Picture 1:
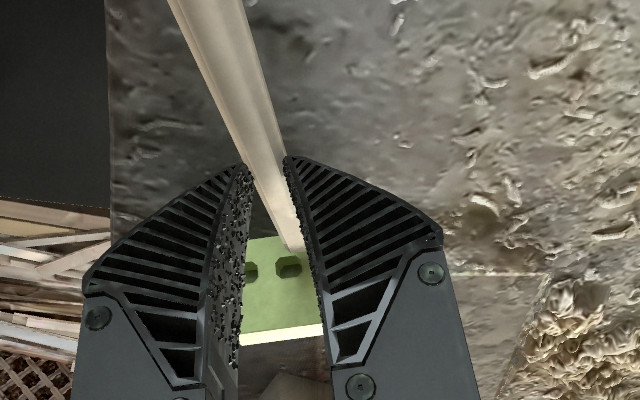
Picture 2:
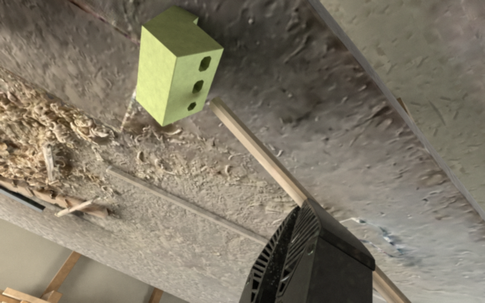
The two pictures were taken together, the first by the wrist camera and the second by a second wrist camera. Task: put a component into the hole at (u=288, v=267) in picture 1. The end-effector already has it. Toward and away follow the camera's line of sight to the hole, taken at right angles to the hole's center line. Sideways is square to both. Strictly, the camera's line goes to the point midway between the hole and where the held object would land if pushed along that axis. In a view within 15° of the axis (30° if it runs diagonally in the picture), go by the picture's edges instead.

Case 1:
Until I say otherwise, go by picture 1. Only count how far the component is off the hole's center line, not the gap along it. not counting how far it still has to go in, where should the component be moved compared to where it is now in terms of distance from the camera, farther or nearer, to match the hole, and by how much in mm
nearer, 4 mm

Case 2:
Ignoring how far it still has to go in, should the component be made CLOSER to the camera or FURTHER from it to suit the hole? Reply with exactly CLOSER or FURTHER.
CLOSER

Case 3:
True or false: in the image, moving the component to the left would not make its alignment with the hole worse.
True

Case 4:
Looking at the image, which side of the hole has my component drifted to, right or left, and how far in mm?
Right, 8 mm

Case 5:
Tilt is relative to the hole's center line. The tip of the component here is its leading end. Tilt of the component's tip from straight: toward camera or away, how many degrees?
Away, 5°

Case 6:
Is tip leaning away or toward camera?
away
